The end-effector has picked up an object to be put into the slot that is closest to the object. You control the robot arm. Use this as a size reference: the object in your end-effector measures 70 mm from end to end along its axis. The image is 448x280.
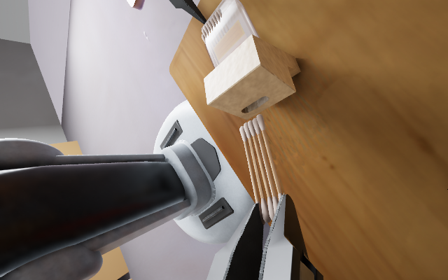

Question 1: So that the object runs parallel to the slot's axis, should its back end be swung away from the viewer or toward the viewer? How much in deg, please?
7 deg away

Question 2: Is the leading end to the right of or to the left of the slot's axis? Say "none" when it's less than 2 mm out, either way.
Left

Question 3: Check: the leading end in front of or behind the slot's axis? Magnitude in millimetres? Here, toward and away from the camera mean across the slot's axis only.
2.8 mm in front

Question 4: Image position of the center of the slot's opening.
(255, 105)

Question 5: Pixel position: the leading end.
(250, 120)

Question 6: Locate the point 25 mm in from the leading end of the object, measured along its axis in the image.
(257, 150)

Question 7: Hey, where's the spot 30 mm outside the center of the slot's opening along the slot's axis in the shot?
(264, 141)

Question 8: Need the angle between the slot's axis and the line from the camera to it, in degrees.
60

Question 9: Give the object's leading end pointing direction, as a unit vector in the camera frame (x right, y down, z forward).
[-0.12, -0.87, 0.48]

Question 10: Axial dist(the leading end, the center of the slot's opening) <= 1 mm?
No

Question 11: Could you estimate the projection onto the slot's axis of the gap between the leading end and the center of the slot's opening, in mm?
12.6

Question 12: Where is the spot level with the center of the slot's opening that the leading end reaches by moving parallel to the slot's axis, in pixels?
(247, 105)

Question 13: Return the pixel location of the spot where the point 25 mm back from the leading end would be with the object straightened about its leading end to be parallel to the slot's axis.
(258, 152)
